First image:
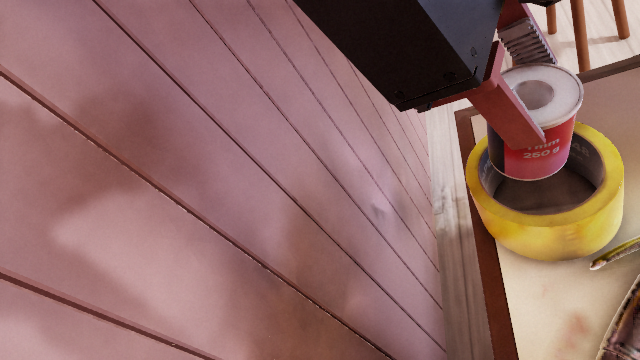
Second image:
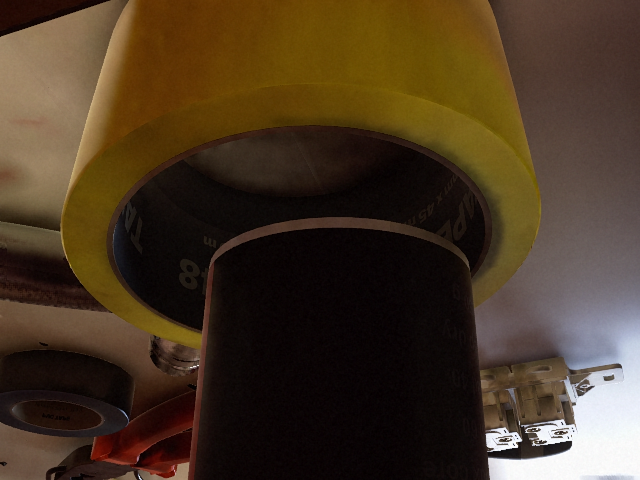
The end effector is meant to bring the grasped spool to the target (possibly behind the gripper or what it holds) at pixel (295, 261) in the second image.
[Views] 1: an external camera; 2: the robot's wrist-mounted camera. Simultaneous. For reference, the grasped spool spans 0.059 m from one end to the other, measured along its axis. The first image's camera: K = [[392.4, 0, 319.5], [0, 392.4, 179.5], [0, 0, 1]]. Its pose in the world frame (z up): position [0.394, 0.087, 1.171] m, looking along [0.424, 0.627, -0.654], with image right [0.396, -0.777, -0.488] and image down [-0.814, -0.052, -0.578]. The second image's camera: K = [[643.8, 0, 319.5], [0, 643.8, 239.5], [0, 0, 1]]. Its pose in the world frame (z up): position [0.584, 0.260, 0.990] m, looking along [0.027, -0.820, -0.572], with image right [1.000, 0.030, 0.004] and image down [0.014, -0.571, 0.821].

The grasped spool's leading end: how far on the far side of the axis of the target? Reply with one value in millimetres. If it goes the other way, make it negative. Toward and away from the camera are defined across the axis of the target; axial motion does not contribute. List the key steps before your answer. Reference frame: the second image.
The second image: leading end at x=338, y=276, target at x=295, y=261
The first image: leading end at x=527, y=151, target at x=535, y=167
Let g be the gap along the axis, d the offset away from the second image's camera, and s the offset to the right in the second image
s ≈ 9.0 mm
In the second image it looks 2.8 mm out along the axis: 0.84 g + 0.54 d - 0.02 s = 2.8
In the first image it looks -3.3 mm across the axis (right is positive): 0.96 d + 0.26 s = -3.3
Solving: g = 7.3 mm, d = -5.9 mm
Final answer: -5.9
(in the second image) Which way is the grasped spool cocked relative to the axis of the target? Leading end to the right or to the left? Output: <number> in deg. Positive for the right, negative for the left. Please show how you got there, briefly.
Leading end at x=338, y=276
30 mm back along its center line: x=338, y=430
If it were straight, that would be at x=342, y=423
The difference has a component of 3.2 px to the left
At about 5.64 px/mm, that's 3.2 / 5.64 = 0.6 mm
Its rear end leans asin(0.6 / 30) = 1° that way, so its leading end points to the right
Final answer: 1
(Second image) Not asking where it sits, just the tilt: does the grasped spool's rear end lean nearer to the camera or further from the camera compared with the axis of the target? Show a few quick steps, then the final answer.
If it were straight, the grasped spool would be seen about 58° from end-on
It's seen about 68° from end-on
Its rear end leans 68 - 58 = 10° further from the camera, so its leading end points nearer to the camera
Final answer: Further
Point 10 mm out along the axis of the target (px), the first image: x=533, y=158
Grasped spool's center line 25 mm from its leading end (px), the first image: x=528, y=129
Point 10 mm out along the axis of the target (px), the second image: x=294, y=302
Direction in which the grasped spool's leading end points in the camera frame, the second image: [0.02, -0.90, 0.43]
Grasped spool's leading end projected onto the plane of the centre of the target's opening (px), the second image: x=337, y=246
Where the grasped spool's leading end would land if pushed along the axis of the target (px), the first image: x=528, y=157
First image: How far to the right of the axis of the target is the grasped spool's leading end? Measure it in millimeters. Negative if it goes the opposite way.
-3.2
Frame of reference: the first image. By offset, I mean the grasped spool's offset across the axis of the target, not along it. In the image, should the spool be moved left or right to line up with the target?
Right
